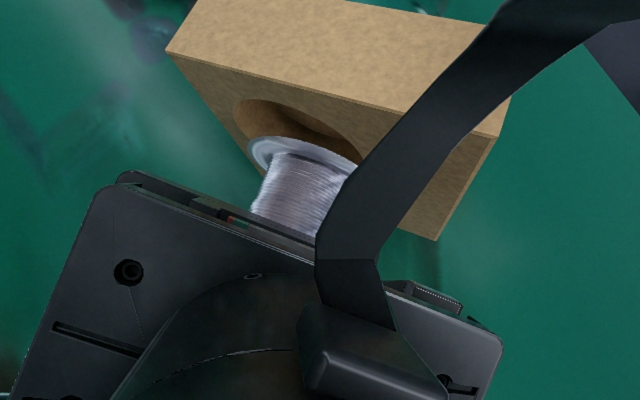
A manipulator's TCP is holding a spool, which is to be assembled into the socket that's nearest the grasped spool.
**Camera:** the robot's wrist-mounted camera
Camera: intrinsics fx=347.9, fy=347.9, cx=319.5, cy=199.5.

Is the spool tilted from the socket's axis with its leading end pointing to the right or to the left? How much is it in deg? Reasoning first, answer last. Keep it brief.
Leading end at (312, 172)
20 mm back along its center line: (297, 209)
If it were straight, that would be at (295, 208)
The difference has a component of 2.3 px to the right
At about 2.12 px/mm, that's 2.3 / 2.12 = 1.1 mm
Its rear end leans asin(1.1 / 20) = 3° that way, so its leading end points to the left
Final answer: left, 3°
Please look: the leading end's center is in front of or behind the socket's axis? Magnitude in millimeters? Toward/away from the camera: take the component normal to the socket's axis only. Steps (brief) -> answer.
Leading end at (312, 172), socket at (298, 145)
Gap along the axis ≈ 6.9 mm
Pushed straight in, it lands at (317, 160)
Its miss has a component of 4.7 px away from the viewer
Scale that way ≈ 0.75 px/mm
Offset = 4.7 / 0.75 = 6.3 mm
Final answer: behind, 6.3 mm
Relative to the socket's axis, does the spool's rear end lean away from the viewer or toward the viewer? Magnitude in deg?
toward, 2°
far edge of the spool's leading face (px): (301, 189)
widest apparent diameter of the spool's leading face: 139 px
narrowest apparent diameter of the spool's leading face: 48 px
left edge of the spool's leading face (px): (247, 144)
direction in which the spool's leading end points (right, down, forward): [0.34, -0.90, 0.28]
